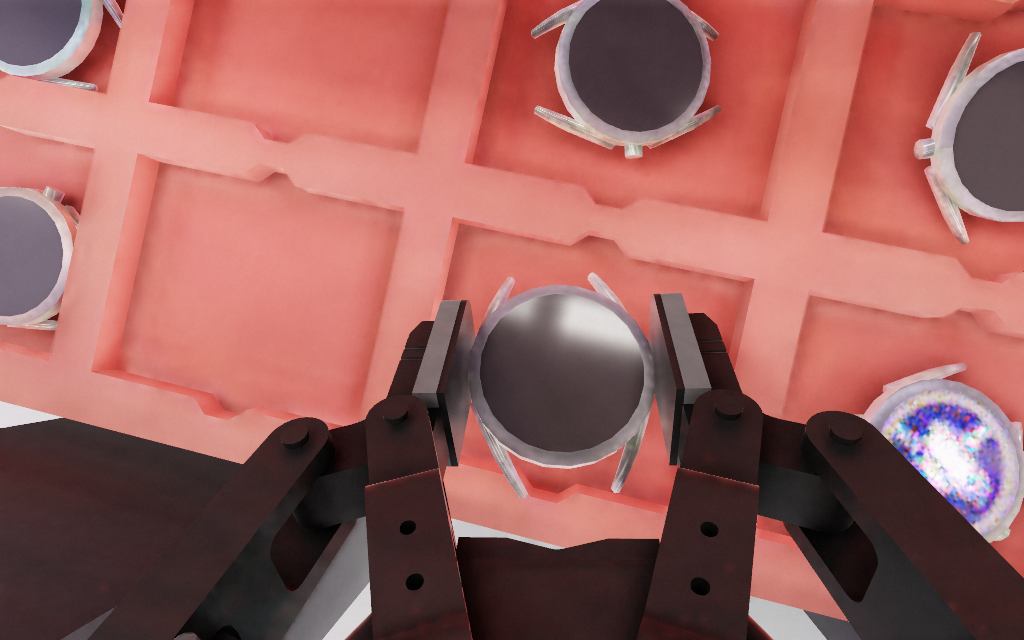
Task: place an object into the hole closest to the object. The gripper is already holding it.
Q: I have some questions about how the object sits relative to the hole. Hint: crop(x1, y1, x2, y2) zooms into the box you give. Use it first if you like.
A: crop(200, 10, 830, 640)
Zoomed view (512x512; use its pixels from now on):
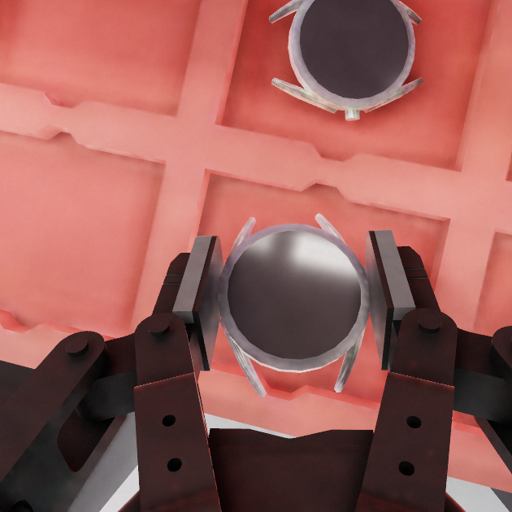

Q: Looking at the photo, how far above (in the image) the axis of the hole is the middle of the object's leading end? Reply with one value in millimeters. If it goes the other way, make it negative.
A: -2

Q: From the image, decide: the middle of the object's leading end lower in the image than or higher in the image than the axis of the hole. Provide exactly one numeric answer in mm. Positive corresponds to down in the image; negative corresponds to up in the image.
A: 2

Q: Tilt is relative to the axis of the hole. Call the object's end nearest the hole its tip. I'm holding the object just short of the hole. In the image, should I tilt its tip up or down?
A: Up

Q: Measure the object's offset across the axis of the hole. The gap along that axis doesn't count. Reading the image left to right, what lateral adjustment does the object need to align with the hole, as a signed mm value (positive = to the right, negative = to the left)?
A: +4 mm

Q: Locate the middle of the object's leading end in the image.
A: (291, 301)

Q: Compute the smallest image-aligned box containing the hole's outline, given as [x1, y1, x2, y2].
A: [160, 155, 454, 429]

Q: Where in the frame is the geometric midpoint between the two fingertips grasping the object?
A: (293, 265)

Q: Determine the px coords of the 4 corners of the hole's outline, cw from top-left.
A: (207, 155), (454, 205), (404, 429), (160, 367)

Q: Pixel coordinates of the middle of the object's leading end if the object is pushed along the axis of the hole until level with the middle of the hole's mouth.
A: (293, 296)

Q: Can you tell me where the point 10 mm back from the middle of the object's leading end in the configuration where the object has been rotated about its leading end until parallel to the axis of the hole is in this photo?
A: (290, 304)
